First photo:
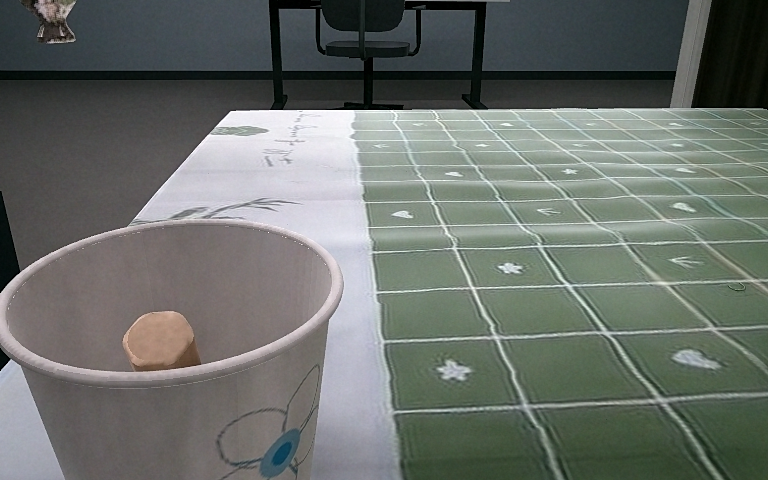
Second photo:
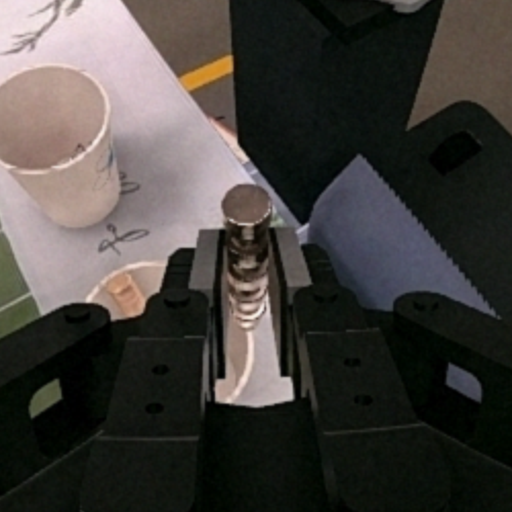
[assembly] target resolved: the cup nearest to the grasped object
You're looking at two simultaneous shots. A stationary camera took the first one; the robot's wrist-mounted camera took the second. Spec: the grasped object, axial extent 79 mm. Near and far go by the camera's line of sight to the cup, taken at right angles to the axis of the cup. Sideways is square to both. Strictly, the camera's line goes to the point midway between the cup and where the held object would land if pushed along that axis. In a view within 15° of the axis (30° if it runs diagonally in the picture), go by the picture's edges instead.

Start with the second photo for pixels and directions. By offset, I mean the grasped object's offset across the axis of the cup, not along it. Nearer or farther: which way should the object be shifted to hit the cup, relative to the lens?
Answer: Farther
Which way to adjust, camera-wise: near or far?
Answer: Far.
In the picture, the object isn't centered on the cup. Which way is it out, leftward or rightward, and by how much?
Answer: Rightward, 33.6 mm
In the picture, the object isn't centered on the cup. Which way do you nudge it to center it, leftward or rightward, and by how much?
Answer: Leftward, 33.6 mm
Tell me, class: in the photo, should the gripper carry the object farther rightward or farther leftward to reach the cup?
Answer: It should carry it farther leftward.
